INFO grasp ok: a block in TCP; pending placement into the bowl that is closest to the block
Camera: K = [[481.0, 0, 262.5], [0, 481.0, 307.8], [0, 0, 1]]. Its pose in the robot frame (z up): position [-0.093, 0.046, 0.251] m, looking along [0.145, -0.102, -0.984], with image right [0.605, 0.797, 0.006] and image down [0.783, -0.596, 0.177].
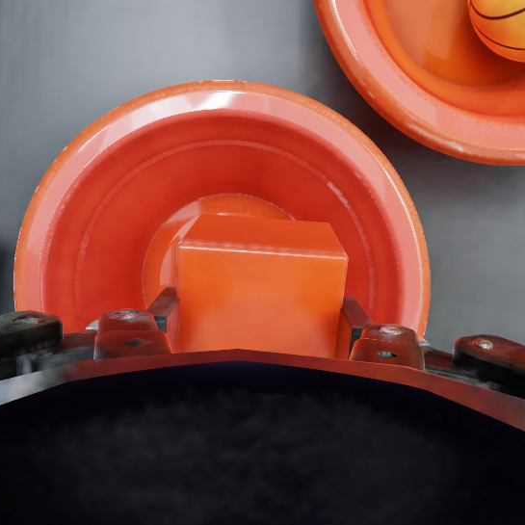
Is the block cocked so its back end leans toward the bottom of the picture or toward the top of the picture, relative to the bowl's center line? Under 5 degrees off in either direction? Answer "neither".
down
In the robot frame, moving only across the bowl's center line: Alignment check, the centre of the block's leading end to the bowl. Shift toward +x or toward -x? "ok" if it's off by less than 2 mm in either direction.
ok
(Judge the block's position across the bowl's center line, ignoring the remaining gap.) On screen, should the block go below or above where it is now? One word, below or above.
below
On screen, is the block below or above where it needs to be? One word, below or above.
above
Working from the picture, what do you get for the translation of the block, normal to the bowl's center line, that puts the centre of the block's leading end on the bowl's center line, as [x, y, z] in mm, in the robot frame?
[-0.5, -19.2, 0.0]
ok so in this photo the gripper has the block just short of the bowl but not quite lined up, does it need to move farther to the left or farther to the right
farther to the left
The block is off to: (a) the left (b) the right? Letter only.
b
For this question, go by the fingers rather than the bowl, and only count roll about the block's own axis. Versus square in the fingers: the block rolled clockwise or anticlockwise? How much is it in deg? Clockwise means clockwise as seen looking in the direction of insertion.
1 degree clockwise
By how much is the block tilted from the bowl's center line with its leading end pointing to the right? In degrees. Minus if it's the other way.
1
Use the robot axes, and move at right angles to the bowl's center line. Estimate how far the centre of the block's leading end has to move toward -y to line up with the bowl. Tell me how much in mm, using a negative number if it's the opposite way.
19.2
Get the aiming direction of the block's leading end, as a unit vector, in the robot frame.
[-0.14, 0.13, -0.98]
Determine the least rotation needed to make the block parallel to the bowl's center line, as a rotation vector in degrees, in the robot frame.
[-8, -8, 0]
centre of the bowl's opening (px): (223,301)
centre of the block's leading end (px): (260,280)
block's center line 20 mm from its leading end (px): (259,299)
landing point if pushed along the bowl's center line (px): (260,274)
